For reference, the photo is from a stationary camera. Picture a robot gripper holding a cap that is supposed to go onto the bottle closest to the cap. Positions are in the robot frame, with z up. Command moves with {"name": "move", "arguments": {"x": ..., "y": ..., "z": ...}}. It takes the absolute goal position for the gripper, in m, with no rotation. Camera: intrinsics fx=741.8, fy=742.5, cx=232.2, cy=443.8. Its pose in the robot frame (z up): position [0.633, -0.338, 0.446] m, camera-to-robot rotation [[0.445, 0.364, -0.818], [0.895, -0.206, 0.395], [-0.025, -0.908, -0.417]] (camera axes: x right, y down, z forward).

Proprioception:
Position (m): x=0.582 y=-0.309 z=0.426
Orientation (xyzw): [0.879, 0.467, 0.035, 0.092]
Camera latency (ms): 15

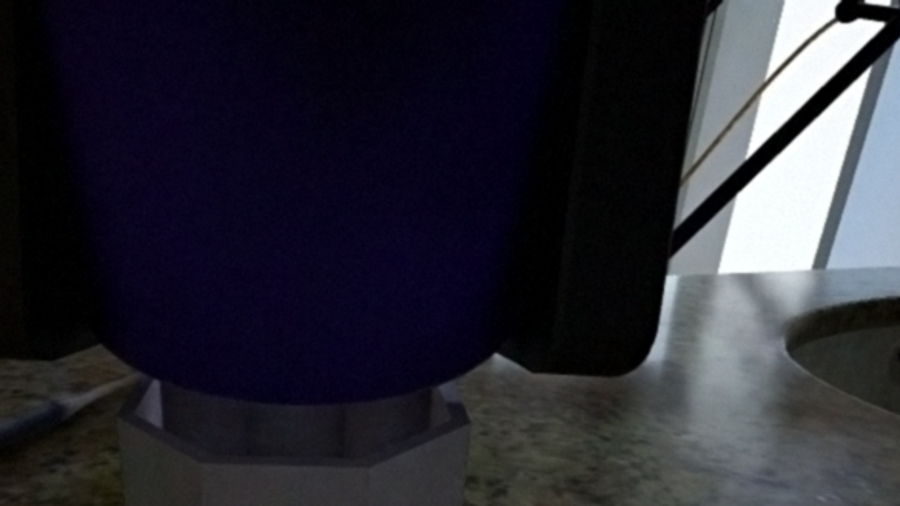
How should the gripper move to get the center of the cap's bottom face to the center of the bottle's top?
{"name": "move", "arguments": {"x": 0.584, "y": -0.310, "z": 0.419}}
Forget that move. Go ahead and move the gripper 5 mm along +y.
{"name": "move", "arguments": {"x": 0.582, "y": -0.304, "z": 0.426}}
